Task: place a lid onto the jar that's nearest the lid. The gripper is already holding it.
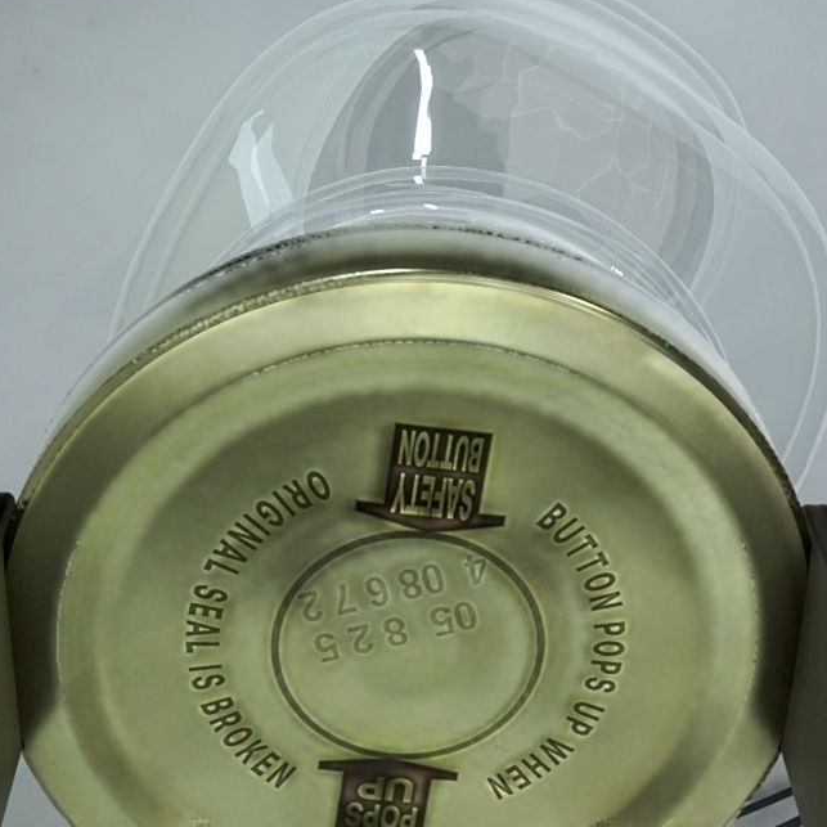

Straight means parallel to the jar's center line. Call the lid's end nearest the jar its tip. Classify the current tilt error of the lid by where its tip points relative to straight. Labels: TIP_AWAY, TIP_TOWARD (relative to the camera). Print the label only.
TIP_TOWARD
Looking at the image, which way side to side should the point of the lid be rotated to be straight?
Right
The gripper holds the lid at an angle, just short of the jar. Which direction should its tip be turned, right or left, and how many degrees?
Right, 9 degrees
